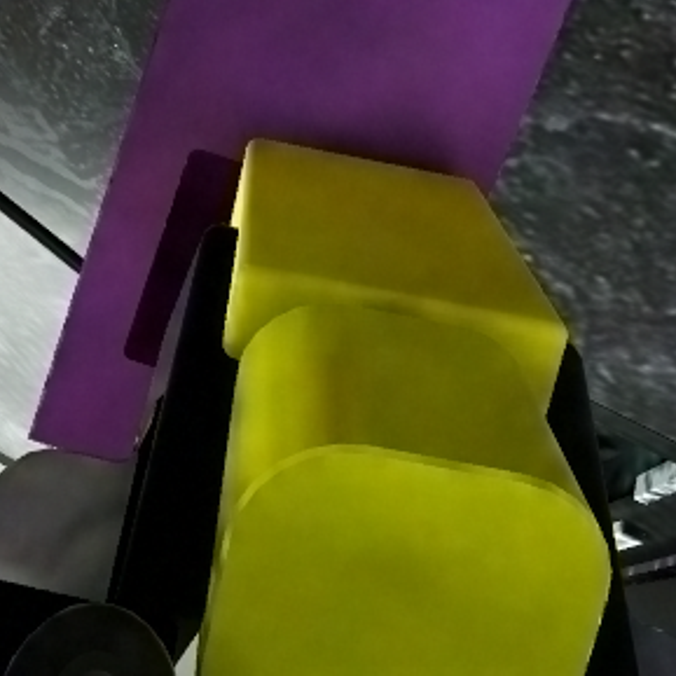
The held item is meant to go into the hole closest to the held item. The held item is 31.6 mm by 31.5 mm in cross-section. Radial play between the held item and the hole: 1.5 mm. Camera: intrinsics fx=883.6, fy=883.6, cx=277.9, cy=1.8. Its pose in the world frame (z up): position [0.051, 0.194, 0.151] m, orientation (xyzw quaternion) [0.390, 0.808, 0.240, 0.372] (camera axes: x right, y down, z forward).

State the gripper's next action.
Tilt the held item's rear end 2° left and 2° away from the camera, pivoting on its leading end. Twist it 7° clockwise, as seen from its rear end. Move the held item 10 mm left and 6 mm away from the camera. Then guide it straight in.
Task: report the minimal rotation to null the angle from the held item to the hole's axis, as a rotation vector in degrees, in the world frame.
[0, 3, 0]
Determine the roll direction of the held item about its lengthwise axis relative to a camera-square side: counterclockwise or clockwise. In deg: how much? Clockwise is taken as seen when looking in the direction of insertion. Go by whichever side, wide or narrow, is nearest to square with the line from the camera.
22° clockwise
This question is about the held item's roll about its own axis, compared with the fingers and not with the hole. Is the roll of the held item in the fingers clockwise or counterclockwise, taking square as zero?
Counterclockwise
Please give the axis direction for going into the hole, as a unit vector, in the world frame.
[0.67, 0.00, -0.75]
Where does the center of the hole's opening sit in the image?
(269, 291)
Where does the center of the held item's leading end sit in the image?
(339, 266)
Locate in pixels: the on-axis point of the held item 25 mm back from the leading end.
(357, 372)
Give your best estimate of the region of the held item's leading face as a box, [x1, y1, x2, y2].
[203, 135, 478, 391]
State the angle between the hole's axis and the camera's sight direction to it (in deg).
30
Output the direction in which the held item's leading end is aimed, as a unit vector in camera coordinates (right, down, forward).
[-0.01, -0.16, 0.99]
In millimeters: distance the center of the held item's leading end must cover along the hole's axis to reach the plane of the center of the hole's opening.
5 mm
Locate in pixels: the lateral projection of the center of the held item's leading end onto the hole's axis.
(268, 309)
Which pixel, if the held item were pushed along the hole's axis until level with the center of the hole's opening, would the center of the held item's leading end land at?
(337, 250)
